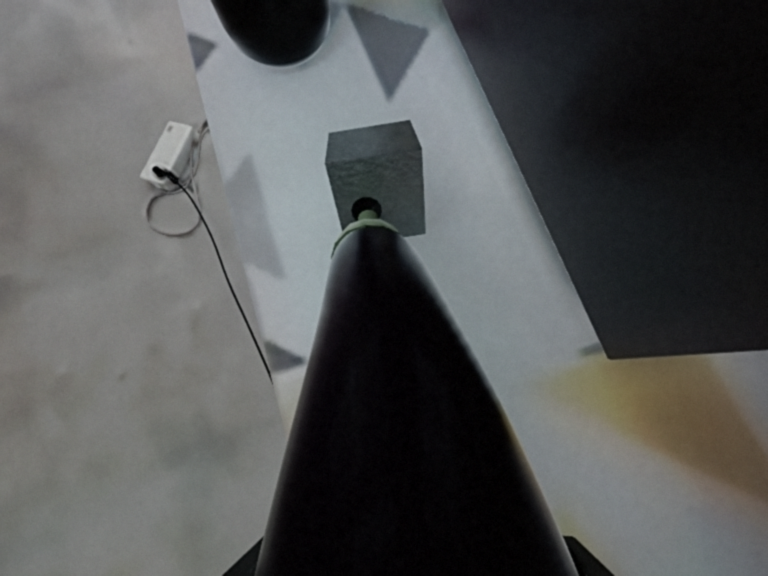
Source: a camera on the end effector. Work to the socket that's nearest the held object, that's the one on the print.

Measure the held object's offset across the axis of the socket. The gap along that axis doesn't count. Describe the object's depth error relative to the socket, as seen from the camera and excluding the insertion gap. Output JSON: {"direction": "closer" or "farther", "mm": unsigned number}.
{"direction": "farther", "mm": 2.8}
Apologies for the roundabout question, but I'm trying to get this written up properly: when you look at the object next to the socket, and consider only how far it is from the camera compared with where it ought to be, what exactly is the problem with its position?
It's too far from the camera
